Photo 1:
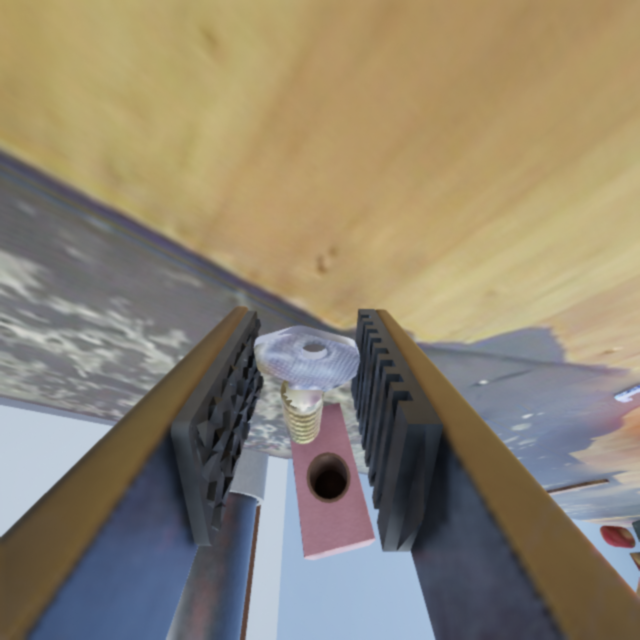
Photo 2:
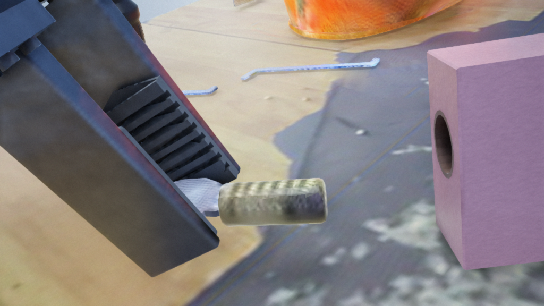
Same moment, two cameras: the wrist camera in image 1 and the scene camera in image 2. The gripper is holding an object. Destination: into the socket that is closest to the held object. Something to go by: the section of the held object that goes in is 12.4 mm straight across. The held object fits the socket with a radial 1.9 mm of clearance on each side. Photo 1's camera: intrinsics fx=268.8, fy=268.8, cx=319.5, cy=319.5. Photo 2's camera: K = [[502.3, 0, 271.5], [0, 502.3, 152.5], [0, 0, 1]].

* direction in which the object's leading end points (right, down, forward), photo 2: [0.98, -0.06, -0.18]
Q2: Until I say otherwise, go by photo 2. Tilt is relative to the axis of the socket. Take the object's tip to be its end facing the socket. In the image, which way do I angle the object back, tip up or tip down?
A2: Tip up
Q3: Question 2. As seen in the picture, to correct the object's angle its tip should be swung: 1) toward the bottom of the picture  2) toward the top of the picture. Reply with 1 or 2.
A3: 2
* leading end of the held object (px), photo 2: [326, 200]
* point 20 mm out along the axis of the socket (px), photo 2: [369, 154]
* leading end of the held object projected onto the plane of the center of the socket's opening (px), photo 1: [311, 455]
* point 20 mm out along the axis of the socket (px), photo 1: [325, 463]
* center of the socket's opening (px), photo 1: [328, 476]
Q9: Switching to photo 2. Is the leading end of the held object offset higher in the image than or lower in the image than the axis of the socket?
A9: lower
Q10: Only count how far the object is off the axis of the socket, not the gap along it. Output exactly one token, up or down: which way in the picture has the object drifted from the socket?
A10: down
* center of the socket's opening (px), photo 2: [443, 144]
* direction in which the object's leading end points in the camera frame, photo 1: [-0.05, 0.66, 0.75]
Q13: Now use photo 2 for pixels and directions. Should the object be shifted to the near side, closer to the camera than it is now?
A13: No
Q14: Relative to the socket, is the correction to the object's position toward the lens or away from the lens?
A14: Away from the lens
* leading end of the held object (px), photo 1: [302, 426]
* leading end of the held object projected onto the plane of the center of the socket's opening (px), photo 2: [450, 184]
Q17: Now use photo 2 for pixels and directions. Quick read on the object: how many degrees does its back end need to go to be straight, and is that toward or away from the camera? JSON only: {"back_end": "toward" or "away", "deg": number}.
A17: {"back_end": "toward", "deg": 5}
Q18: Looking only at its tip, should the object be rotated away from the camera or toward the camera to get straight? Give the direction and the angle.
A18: Away from the camera, 5°
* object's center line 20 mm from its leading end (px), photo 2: [255, 203]
